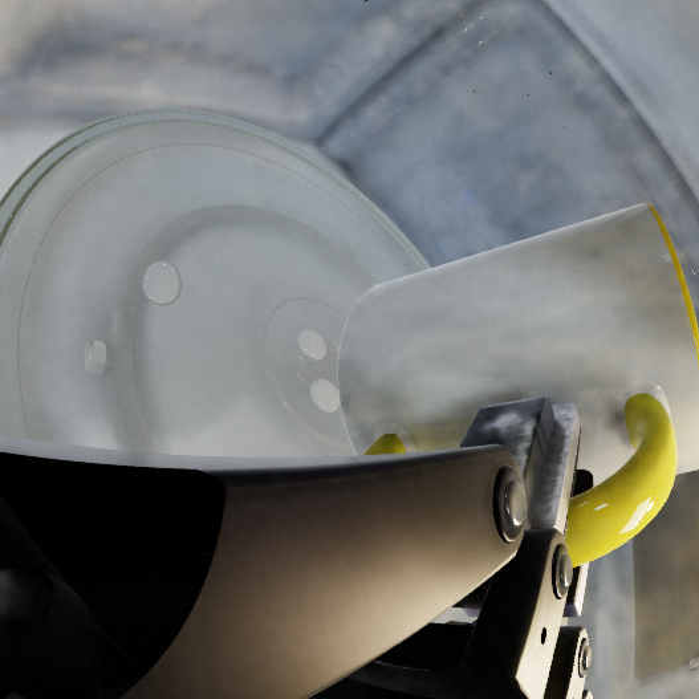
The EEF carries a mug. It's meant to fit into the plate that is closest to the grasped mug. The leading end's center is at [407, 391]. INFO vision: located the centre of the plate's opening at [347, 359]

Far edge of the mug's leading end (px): [447, 361]
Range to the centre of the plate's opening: 17.2 cm
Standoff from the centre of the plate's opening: 17.1 mm
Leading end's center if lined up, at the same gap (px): [377, 339]
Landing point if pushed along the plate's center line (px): [374, 409]
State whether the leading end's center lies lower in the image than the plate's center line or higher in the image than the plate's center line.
Lower
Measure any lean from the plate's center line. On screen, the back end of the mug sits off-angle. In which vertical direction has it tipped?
Down
